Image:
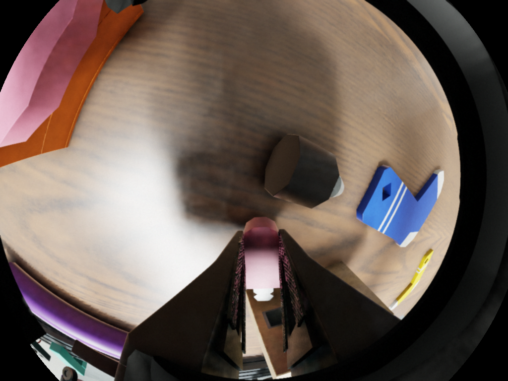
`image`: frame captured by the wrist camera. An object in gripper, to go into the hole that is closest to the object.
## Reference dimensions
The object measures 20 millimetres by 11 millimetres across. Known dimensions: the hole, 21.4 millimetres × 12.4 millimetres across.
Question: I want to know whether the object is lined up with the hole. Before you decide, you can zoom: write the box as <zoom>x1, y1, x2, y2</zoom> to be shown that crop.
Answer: <zoom>200, 190, 380, 370</zoom>
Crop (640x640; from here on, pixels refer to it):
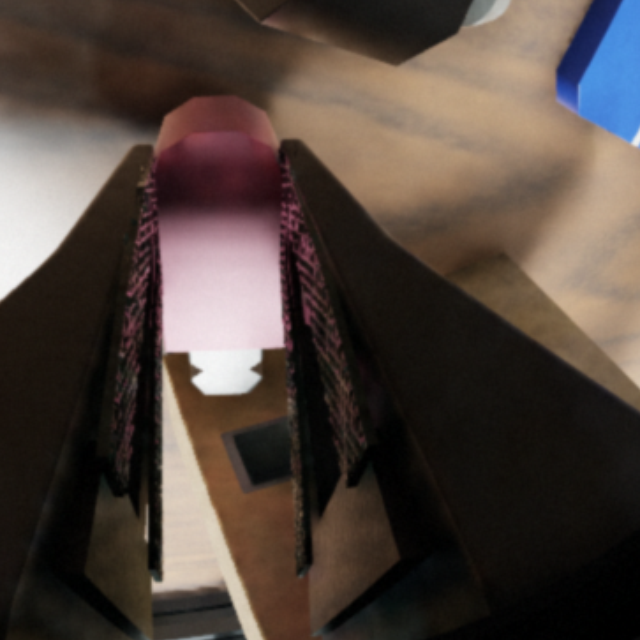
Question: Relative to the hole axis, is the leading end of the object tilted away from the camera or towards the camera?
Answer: Towards
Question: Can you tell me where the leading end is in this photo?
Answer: (227, 385)
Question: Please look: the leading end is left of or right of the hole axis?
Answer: Left
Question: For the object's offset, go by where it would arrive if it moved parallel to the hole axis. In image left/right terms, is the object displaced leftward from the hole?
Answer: Yes
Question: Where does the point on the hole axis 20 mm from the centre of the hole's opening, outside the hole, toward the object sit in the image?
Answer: (301, 385)
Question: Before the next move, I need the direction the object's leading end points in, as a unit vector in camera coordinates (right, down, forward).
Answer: [0.06, 0.95, 0.30]
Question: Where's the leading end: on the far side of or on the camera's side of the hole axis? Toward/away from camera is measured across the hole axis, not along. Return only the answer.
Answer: Far side
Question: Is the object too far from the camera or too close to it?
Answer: Too far from the camera, by 7.4 mm.
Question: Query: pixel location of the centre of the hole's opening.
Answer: (295, 444)
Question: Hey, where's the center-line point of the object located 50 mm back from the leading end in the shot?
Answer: (217, 166)
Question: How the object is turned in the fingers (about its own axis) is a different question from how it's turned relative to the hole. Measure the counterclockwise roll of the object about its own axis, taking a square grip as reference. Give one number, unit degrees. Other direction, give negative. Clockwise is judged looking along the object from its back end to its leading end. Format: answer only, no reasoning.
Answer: -1
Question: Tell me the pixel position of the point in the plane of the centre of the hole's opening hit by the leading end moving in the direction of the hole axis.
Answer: (228, 414)
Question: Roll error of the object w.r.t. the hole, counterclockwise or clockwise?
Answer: Clockwise
